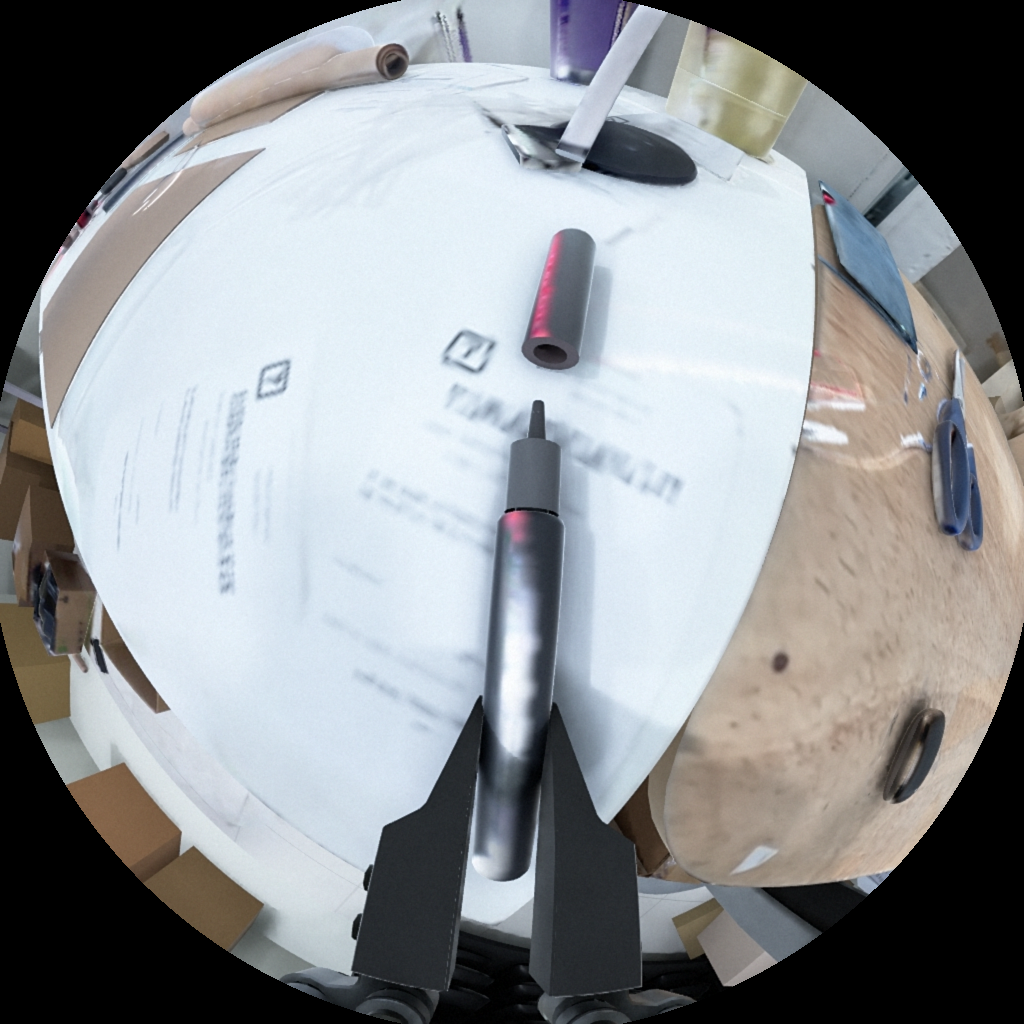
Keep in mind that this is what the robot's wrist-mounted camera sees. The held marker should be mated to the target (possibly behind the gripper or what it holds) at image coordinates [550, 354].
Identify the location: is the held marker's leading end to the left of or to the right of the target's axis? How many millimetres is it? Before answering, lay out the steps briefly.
Leading end at x=538, y=402, target at x=550, y=354
Gap along the axis ≈ 15.6 mm
Pushed straight in, it lands at x=550, y=349
Its miss has a component of 1.1 px to the left
Scale that way ≈ 3.9 px/mm
Offset = 1.1 / 3.9 = 0.3 mm
=> Left, 0.3 mm
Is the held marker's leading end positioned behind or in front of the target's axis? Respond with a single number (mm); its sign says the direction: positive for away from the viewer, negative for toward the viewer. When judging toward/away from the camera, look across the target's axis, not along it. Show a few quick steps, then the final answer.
Leading end at x=538, y=402, target at x=550, y=354
Gap along the axis ≈ 15.6 mm
Pushed straight in, it lands at x=550, y=349
Its miss has a component of 4.4 px toward the viewer
Scale that way ≈ 2.1 px/mm
Offset = 4.4 / 2.1 = 2.1 mm
=> -2.1
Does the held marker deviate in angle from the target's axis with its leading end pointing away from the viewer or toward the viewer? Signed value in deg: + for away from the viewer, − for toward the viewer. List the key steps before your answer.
If it were straight, the held marker would be seen about 64° from end-on
It's seen about 59° from end-on
Its tail end leans 64 - 59 = 5° toward the viewer, so its leading end points away from the viewer
=> +5
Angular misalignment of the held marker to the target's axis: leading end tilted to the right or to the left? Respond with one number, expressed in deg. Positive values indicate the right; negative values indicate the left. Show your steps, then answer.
Leading end at x=538, y=402
50 mm back along its center line: x=523, y=621
If it were straight, that would be at x=491, y=614
The difference has a component of 31.8 px to the right
At about 4.74 px/mm, that's 31.8 / 4.74 = 6.7 mm
Its tail end leans asin(6.7 / 50) = 8° that way, so its leading end points to the left
=> -8
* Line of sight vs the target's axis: 57°
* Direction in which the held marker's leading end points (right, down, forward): [0.08, -0.97, 0.23]
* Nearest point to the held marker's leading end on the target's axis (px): x=538, y=405
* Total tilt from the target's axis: 10°
